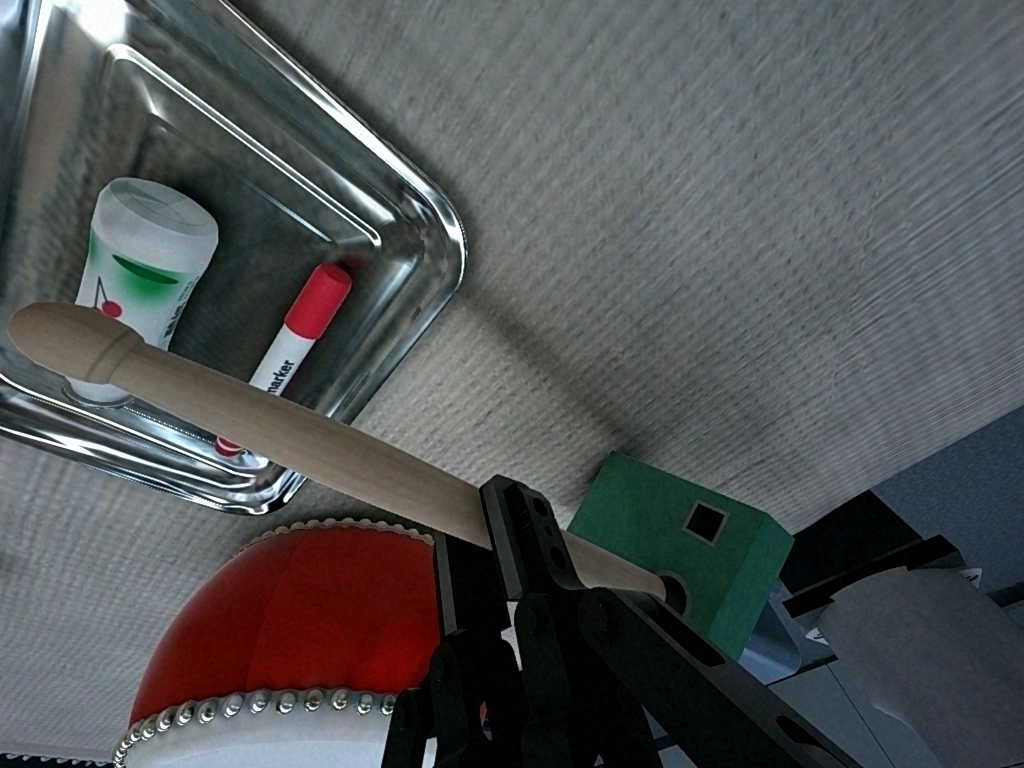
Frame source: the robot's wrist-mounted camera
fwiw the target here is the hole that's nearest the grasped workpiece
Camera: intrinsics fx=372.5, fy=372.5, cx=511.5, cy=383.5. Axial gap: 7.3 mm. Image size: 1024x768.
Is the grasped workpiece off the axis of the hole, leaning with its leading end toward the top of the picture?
Yes
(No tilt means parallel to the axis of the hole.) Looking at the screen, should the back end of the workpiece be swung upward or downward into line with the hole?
upward
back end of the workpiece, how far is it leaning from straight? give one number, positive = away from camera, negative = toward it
-5°
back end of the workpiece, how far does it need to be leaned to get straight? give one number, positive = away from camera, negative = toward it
+5°
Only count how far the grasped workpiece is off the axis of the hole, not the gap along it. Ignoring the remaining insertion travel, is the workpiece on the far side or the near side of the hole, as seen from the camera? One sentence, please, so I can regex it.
It is on the far side.
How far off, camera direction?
3.4 mm too far from the camera.
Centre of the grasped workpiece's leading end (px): (651, 592)
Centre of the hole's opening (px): (665, 598)
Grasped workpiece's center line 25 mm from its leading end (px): (625, 581)
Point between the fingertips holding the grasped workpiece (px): (487, 520)
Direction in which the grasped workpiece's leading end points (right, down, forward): [0.69, 0.51, 0.52]
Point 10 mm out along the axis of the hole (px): (654, 592)
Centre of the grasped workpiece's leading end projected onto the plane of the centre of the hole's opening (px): (659, 596)
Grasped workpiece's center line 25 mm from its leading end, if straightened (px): (622, 576)
